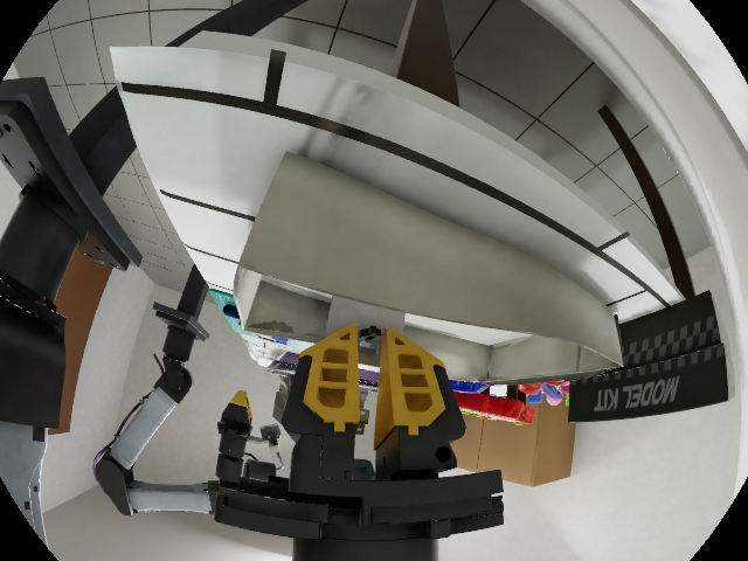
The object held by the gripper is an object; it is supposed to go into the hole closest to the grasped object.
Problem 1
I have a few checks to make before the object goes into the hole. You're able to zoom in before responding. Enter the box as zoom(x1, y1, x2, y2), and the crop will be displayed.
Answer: zoom(310, 280, 430, 400)
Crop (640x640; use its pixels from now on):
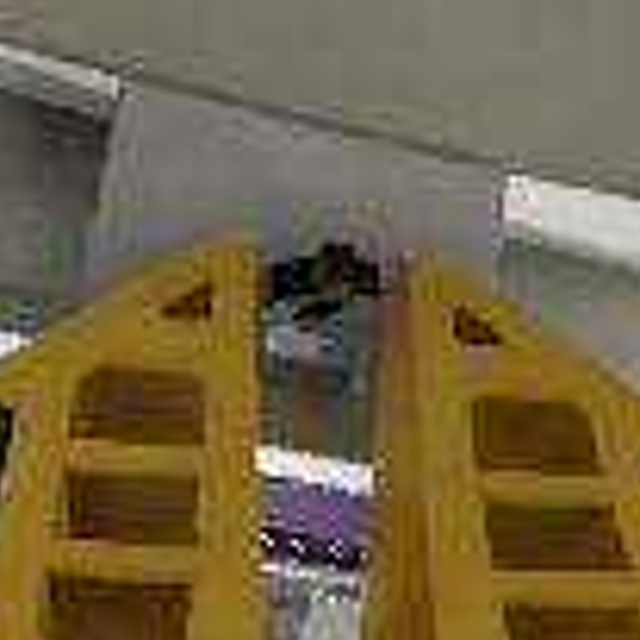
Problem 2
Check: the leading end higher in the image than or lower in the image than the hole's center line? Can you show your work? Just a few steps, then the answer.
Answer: Leading end at (300, 315), hole at (318, 360)
Gap along the axis ≈ 8.8 mm
Pushed straight in, it lands at (288, 331)
Its miss has a component of 27.8 px toward the top of the picture
Scale that way ≈ 8.79 px/mm
Offset = 27.8 / 8.79 = 3.2 mm
So: Higher
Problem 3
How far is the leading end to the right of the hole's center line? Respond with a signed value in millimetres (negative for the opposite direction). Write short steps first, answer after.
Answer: Leading end at (300, 315), hole at (318, 360)
Gap along the axis ≈ 8.8 mm
Pushed straight in, it lands at (288, 331)
Its miss has a component of 30.0 px to the left
Scale that way ≈ 8.83 px/mm
Offset = 30.0 / 8.83 = 3.4 mm
So: -3.4
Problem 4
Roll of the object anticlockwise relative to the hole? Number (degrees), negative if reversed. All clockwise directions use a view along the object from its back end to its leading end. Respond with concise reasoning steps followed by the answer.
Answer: Across its leading end, its midline runs from (285, 316) to (315, 315)
Matched to the hole, that would run from (285, 312) to (315, 318)
So it's rolled about 13° anticlockwise
So: +13
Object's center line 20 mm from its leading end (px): (333, 271)
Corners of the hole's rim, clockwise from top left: (268, 326), (376, 347), (368, 394), (260, 373)
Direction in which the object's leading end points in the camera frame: [-0.18, 0.40, 0.90]
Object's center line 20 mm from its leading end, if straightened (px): (331, 273)
